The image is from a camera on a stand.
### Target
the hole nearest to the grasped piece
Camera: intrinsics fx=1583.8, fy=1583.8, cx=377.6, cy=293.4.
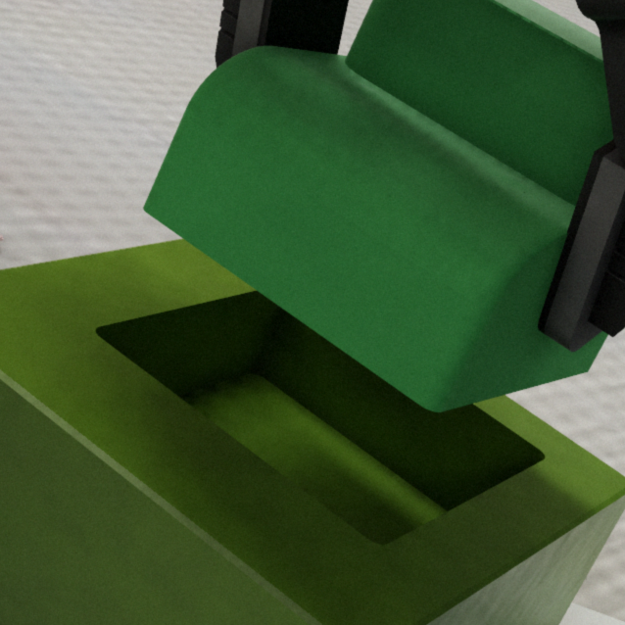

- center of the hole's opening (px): (331, 396)
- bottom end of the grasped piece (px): (377, 292)
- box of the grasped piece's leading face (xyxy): [137, 201, 592, 414]
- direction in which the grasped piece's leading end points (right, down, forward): [-0.42, 0.86, 0.30]
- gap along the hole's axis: 0.025 m
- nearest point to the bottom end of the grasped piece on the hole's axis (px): (384, 284)
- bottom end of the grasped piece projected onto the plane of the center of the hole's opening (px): (323, 406)
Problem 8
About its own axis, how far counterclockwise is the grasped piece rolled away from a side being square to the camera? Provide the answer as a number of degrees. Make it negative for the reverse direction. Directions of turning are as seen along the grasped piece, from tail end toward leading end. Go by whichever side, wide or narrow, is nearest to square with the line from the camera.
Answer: -25
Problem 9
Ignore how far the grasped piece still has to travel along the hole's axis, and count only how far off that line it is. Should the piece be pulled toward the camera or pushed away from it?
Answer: pushed
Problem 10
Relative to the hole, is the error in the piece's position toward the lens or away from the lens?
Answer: Toward the lens
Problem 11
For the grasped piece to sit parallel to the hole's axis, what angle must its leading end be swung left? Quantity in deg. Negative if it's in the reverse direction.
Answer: -1
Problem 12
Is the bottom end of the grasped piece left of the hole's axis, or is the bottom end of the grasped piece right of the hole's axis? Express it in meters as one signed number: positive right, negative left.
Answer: -0.001
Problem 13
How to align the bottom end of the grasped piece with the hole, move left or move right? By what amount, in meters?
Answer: 0.001 m right
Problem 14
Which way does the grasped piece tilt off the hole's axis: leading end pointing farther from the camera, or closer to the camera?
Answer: closer
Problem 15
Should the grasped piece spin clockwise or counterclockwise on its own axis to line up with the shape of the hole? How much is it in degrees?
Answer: 2 degrees counterclockwise
